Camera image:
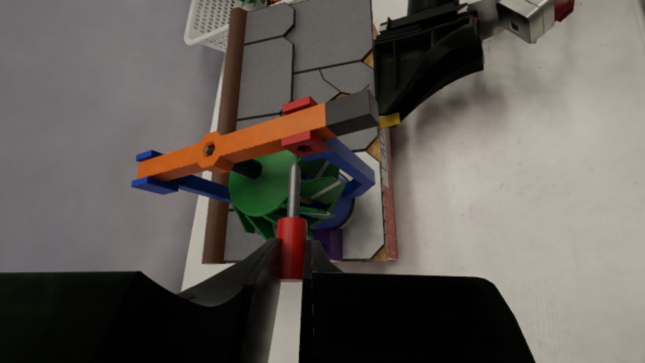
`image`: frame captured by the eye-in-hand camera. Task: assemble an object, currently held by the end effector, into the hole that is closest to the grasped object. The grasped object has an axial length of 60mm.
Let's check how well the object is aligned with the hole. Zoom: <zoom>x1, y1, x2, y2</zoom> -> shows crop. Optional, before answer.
<zoom>250, 120, 350, 220</zoom>
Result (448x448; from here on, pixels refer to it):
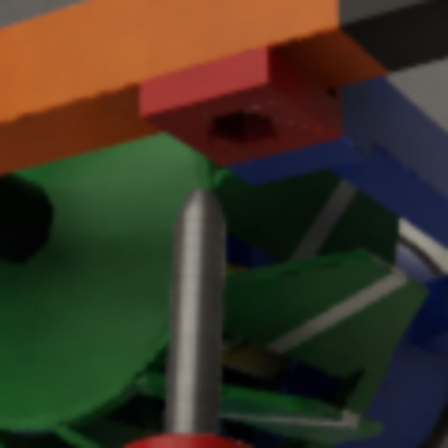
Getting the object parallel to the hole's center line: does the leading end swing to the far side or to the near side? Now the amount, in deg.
6° to the near side
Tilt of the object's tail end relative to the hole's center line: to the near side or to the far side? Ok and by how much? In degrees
6° to the near side
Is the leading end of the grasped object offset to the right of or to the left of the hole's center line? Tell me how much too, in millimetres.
4.9 mm left
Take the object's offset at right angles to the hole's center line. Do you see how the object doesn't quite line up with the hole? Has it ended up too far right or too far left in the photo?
It's ended up too far left.
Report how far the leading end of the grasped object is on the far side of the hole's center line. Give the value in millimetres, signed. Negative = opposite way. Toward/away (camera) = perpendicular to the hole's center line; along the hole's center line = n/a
-0.8
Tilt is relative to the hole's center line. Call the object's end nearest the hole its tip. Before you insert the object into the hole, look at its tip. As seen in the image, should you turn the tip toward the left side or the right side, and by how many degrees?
The left side, 2 degrees
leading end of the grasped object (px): (201, 192)
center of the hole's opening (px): (242, 127)
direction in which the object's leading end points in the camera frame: [0.00, -0.91, 0.41]
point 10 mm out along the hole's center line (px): (242, 204)
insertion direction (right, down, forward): [-0.03, -0.95, 0.31]
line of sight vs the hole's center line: 66°
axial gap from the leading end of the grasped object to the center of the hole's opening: 8.8 mm
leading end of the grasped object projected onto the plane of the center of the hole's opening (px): (201, 124)
